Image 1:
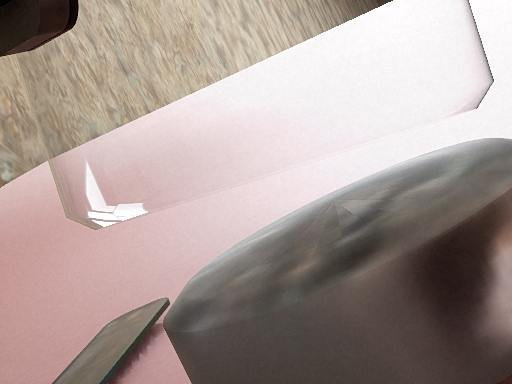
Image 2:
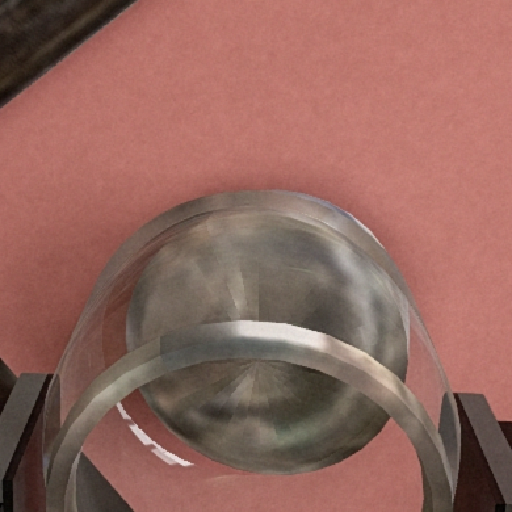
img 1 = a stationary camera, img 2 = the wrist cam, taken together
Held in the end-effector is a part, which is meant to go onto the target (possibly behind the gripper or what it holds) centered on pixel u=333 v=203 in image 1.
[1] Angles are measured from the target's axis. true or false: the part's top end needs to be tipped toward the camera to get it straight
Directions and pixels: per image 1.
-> true

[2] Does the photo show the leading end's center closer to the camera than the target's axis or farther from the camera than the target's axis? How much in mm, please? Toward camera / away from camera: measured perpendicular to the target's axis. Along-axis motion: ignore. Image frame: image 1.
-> 5.5 mm farther

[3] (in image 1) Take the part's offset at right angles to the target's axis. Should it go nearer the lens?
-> Yes
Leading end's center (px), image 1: [285, 169]
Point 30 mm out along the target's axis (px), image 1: [255, 41]
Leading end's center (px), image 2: [250, 346]
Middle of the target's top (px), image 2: [257, 359]
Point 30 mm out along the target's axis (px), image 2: [231, 424]
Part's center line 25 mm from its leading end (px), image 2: [249, 402]
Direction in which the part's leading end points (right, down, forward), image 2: [0.03, -0.29, 0.96]
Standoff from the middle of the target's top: 8.0 mm
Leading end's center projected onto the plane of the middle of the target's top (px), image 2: [257, 331]
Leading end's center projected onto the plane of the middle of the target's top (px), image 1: [305, 210]
